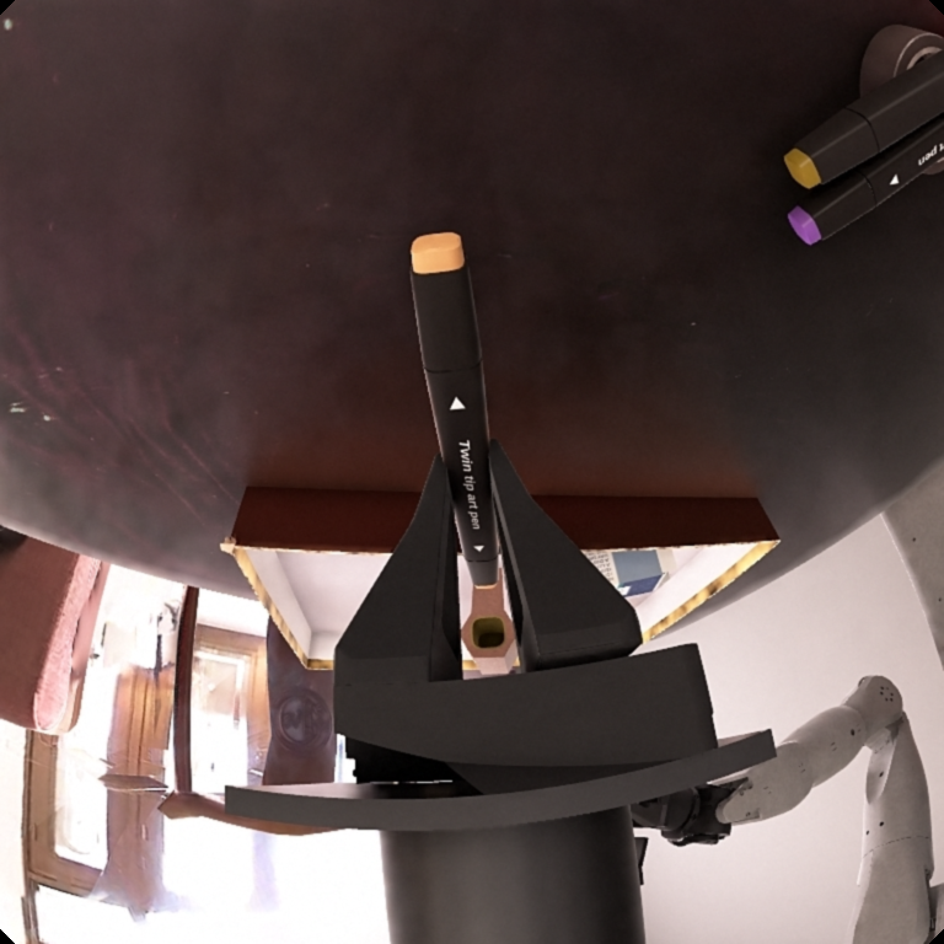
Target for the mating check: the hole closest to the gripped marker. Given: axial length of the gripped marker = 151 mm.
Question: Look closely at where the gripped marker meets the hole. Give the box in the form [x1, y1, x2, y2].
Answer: [390, 480, 580, 670]
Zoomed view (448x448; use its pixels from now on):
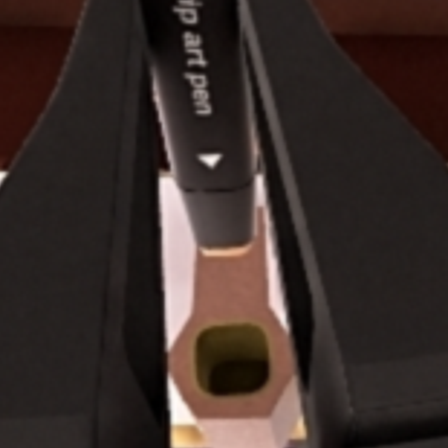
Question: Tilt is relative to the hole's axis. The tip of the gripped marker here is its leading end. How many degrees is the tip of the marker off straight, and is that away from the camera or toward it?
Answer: 2.6°, toward the camera
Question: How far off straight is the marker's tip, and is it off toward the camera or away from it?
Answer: 2.6°, toward the camera
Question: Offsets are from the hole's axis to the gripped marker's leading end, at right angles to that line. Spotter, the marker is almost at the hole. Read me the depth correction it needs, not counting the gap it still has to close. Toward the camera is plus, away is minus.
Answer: -3 mm
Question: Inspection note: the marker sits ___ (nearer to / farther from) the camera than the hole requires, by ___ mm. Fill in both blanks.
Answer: Nearer to, 3 mm
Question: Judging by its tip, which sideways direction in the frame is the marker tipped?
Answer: Left
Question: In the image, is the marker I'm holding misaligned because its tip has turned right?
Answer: No
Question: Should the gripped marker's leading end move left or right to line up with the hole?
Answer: left
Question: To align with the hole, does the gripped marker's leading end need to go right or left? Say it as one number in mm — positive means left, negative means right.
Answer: 6
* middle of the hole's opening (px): [231, 359]
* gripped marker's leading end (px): [225, 233]
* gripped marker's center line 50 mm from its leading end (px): [204, 87]
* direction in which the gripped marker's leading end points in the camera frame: [0.09, 0.64, 0.76]
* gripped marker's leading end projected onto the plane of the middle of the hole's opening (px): [257, 362]
